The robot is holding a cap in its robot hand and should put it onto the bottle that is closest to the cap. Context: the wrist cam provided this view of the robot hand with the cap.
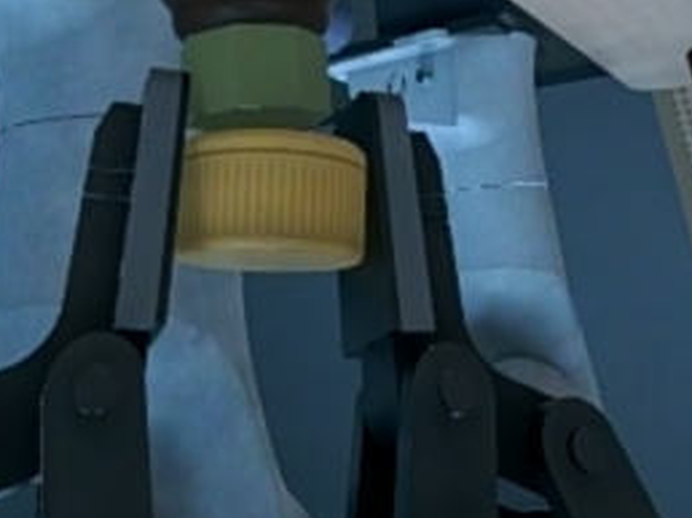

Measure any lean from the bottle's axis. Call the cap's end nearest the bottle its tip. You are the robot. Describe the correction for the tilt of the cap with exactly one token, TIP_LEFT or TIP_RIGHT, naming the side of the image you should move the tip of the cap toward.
TIP_LEFT

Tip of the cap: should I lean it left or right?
Left.

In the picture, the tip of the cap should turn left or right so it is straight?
left

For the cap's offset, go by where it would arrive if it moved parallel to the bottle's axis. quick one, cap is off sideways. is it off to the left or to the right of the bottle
to the right

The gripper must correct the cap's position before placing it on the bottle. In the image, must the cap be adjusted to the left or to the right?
To the left

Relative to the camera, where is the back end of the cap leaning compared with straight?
Toward the camera

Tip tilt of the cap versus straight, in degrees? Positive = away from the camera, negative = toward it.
+5.3°
